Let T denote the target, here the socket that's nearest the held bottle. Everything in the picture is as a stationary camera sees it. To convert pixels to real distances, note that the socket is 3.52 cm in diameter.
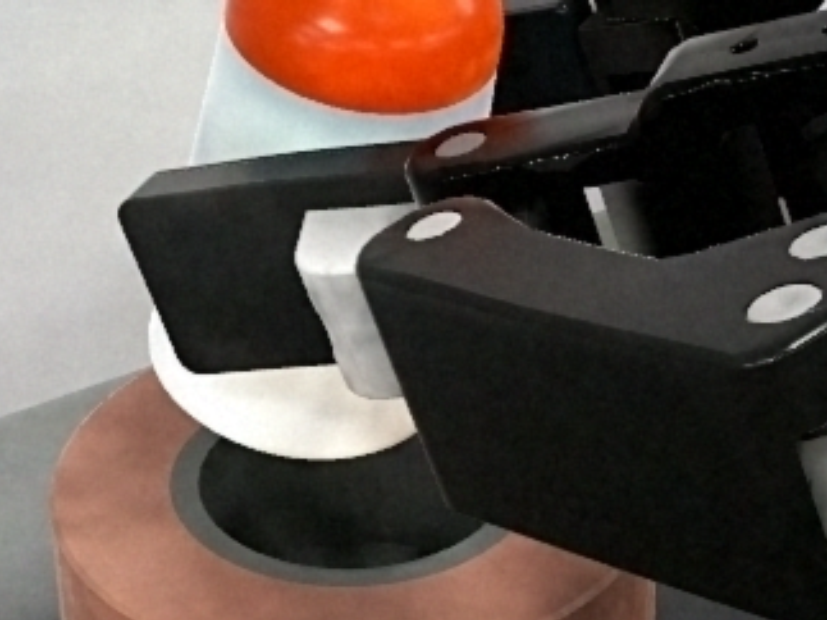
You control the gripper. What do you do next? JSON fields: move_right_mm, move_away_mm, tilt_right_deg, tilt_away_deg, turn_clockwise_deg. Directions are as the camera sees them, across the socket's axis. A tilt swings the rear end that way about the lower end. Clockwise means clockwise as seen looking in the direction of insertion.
{"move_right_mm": 5.9, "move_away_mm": -8.4, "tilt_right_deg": -11, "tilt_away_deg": 7, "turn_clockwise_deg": 0}
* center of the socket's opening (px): (353, 476)
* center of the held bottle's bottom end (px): (296, 366)
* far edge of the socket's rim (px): (348, 391)
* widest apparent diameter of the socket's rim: 310 px
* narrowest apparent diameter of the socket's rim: 177 px
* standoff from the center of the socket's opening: 9.8 mm
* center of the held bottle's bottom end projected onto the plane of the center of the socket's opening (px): (300, 437)
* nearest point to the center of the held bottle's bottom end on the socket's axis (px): (350, 404)
